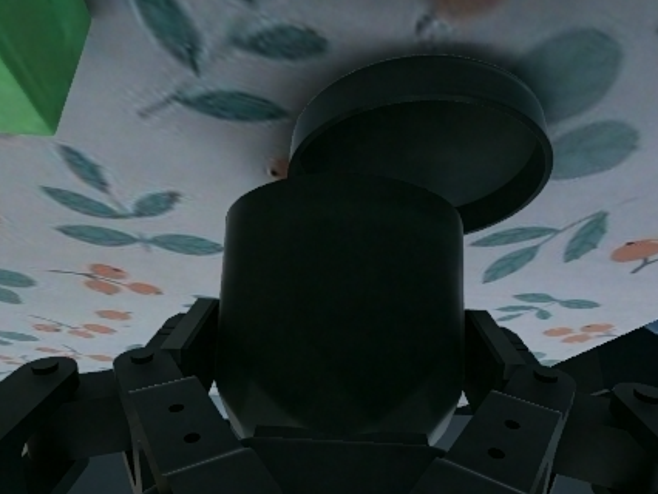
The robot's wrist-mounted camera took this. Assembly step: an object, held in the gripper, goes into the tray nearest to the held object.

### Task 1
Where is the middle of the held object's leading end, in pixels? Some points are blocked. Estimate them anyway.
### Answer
[342, 236]
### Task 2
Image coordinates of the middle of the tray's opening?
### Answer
[414, 186]
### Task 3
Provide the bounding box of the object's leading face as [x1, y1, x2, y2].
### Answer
[225, 173, 463, 277]
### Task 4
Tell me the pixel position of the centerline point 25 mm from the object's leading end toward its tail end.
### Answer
[340, 308]
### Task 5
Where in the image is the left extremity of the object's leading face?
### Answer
[229, 237]
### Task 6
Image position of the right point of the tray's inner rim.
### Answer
[540, 183]
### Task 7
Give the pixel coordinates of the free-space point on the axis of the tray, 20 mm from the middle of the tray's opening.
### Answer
[416, 240]
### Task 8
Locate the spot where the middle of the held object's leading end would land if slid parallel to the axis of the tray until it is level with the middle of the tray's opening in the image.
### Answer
[343, 195]
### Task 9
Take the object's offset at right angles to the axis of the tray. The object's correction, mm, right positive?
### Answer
23.5 mm
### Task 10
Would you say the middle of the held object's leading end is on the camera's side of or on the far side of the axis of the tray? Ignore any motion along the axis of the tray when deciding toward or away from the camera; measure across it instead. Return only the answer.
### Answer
Far side
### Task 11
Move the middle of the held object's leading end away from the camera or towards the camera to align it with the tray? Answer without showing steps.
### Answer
Towards
